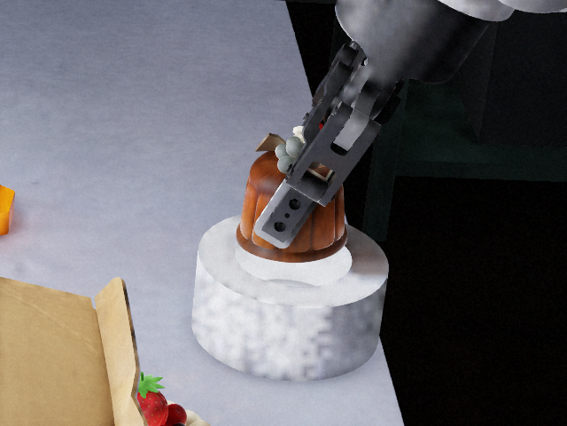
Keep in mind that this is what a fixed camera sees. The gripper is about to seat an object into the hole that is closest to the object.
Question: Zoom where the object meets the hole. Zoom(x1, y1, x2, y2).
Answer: zoom(90, 100, 350, 360)
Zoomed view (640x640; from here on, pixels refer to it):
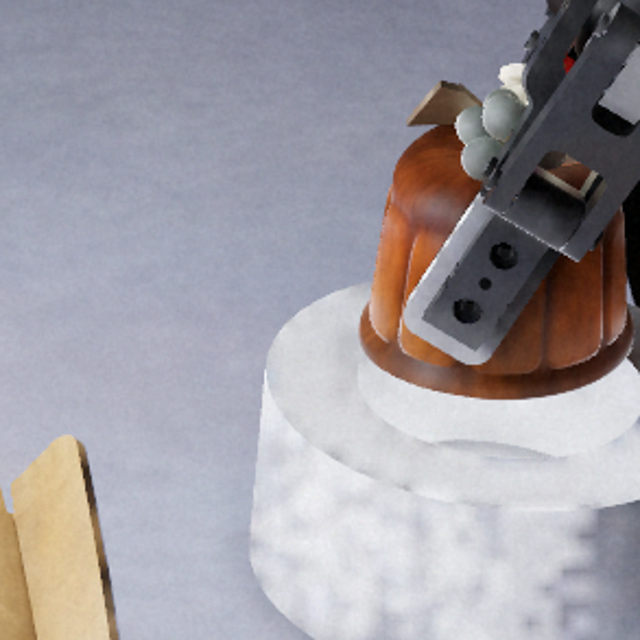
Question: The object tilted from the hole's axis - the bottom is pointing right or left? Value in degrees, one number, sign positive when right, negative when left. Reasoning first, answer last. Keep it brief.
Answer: Bottom at [496, 339]
50 mm back along its center line: [505, 142]
If it were straight, that would be at [519, 146]
The difference has a component of 14.4 px left
At about 4.45 px/mm, that's 14.4 / 4.45 = 3.2 mm
Its top leans asin(3.2 / 50) = 4° that way, so its bottom points right
Answer: 4
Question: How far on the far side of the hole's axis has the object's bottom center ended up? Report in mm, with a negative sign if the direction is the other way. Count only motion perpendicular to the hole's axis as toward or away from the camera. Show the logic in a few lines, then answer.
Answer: Bottom at [496, 339], hole at [501, 384]
Gap along the axis ≈ 2.9 mm
Pushed straight in, it lands at [494, 349]
Its miss has a component of 33.2 px to the far side
Scale that way ≈ 2.17 px/mm
Offset = 33.2 / 2.17 = 15.3 mm
Answer: 15.3
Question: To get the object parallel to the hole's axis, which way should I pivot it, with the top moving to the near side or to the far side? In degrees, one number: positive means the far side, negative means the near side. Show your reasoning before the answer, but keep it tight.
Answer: If it were straight, the object would be seen about 61° from end-on
It's seen about 62° from end-on
Its top leans 62 - 61 = 1° to the far side, so its bottom points to the near side
Answer: -1
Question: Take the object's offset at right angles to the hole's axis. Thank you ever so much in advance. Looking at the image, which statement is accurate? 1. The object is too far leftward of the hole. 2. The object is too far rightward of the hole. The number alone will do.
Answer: 1
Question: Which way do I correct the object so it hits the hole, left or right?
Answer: right
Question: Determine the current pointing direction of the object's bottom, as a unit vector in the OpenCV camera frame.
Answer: [-0.04, 0.89, 0.46]
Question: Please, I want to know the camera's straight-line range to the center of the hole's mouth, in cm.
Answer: 114.7 cm
